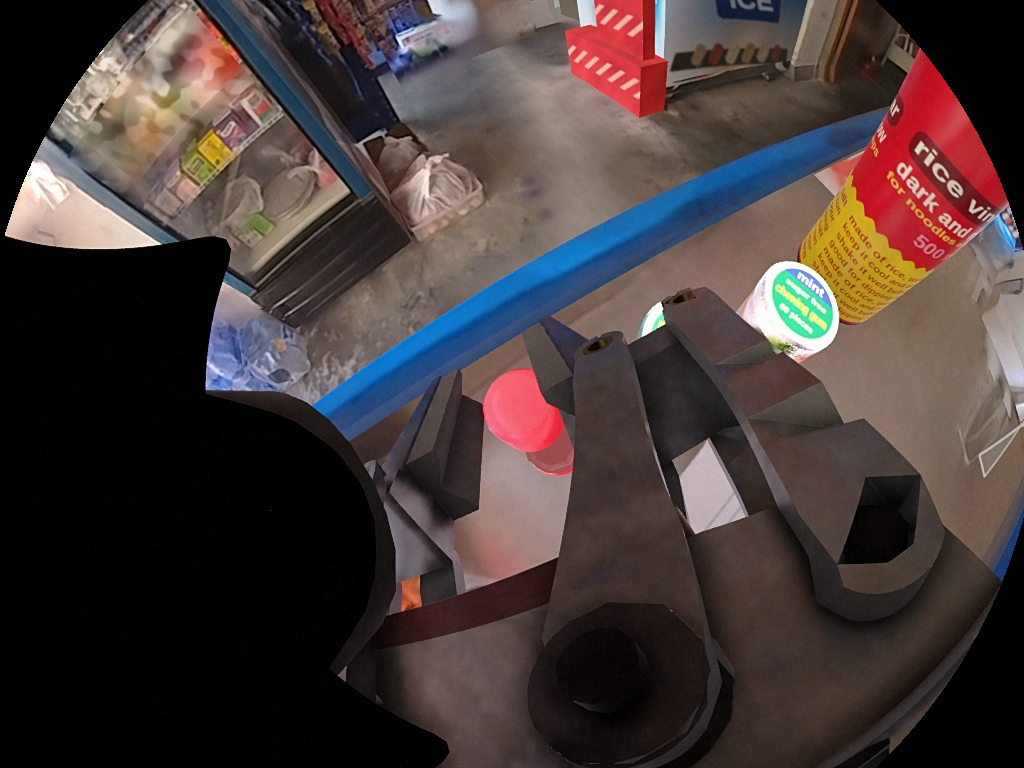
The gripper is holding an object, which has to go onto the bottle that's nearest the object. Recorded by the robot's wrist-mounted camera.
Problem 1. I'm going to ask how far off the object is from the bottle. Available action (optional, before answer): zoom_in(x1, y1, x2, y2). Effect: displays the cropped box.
zoom_in(430, 330, 630, 530)
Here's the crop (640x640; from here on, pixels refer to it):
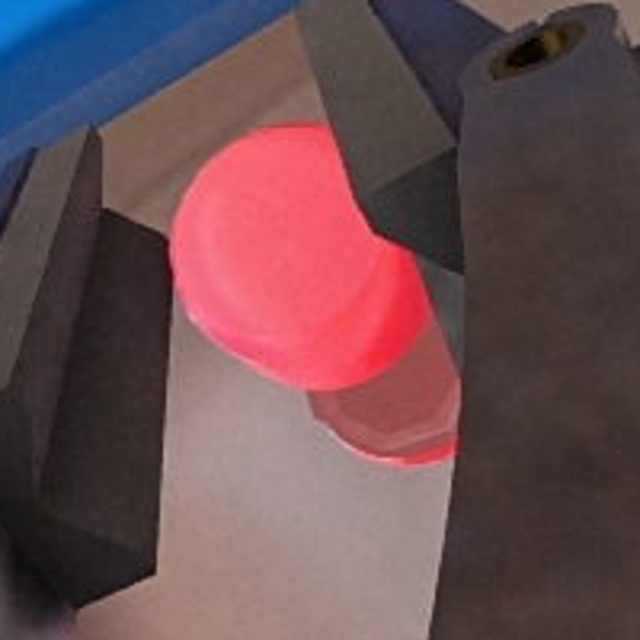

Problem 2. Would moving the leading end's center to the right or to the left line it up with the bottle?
right

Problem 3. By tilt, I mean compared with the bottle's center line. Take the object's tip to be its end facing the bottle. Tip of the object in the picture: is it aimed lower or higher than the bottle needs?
lower

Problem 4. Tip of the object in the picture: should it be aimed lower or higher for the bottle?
higher

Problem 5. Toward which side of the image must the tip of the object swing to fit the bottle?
Left

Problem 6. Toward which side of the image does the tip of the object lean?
Right

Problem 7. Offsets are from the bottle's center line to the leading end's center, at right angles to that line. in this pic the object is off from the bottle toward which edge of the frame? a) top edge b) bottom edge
a

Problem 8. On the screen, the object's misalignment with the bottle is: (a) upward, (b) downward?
(a) upward
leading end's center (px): x=325, y=279
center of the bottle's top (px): x=383, y=357
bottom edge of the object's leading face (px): x=321, y=391
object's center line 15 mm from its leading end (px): x=288, y=241
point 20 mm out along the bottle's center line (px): x=363, y=343
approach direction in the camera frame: [0.21, 0.23, 0.95]
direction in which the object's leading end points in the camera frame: [0.33, 0.37, 0.87]

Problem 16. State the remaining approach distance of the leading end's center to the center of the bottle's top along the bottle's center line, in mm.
Hard to tell from nearly end-on: probably 0 to 12 mm. A look from the side would help.
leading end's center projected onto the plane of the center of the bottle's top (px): x=331, y=284
